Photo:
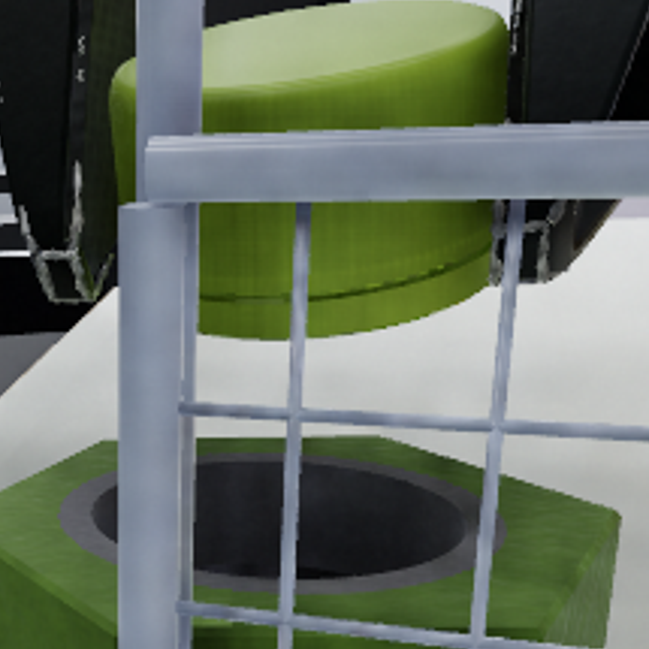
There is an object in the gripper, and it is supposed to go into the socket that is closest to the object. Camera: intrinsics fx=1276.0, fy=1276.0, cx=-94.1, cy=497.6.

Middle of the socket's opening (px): (272, 512)
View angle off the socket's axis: 71 degrees
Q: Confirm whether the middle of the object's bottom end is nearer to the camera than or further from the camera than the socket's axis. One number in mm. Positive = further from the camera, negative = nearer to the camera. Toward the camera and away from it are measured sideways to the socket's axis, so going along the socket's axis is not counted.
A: -1
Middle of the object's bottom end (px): (311, 271)
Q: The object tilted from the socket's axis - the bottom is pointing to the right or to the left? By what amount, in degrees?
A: Right, 5 degrees
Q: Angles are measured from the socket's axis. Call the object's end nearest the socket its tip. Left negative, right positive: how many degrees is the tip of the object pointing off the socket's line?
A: 5°
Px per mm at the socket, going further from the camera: 3.7
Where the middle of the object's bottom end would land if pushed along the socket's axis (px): (299, 518)
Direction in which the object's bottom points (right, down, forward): [0.19, 0.87, 0.46]
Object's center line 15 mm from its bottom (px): (301, 84)
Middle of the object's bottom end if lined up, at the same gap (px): (282, 269)
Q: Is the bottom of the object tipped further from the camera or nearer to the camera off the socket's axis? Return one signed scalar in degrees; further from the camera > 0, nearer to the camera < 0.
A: 12
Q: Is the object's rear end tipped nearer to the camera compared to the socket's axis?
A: Yes
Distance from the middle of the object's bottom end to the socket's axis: 3 mm
